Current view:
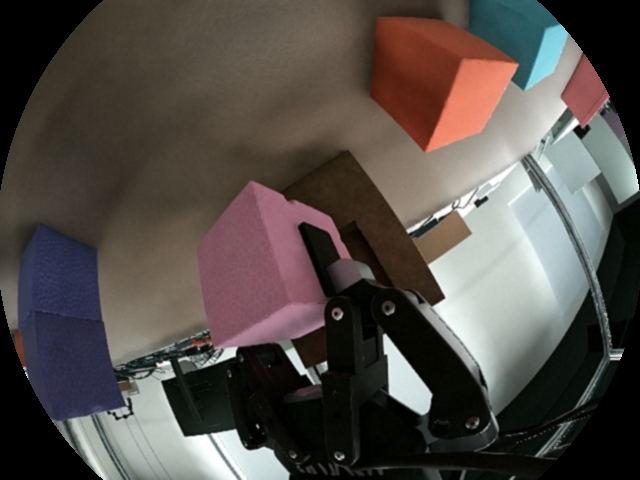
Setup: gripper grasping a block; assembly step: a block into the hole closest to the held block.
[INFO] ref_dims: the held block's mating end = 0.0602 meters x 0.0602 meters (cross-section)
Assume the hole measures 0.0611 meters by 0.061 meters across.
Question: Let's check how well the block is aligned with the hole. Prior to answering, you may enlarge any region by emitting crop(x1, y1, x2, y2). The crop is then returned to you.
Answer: crop(190, 130, 480, 420)
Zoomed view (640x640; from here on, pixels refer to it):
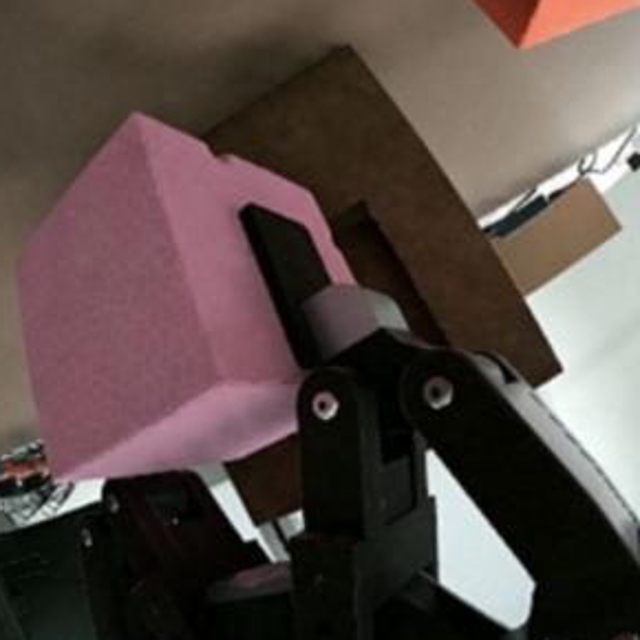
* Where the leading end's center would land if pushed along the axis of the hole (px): (293, 331)
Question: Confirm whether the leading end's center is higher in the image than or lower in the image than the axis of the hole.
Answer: Lower
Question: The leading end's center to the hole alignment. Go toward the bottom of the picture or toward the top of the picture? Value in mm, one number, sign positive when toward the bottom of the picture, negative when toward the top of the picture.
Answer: -3.0
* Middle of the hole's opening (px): (329, 322)
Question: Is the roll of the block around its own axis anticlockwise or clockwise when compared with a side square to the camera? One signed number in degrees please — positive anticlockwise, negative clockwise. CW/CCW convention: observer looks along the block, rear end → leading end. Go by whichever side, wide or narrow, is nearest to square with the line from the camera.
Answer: 31.6
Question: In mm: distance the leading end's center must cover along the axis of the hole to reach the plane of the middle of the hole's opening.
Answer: Unclear from nearly end-on: roughly 12 to 29 mm. A look from the side would settle it.
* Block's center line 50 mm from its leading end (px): (134, 317)
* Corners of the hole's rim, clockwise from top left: (214, 287), (364, 197), (458, 357), (292, 445)
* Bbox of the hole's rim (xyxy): [214, 197, 458, 445]
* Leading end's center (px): (273, 329)
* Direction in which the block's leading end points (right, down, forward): [0.58, 0.18, 0.79]
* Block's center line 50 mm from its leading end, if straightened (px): (193, 319)
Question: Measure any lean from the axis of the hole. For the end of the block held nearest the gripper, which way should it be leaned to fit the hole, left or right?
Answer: right
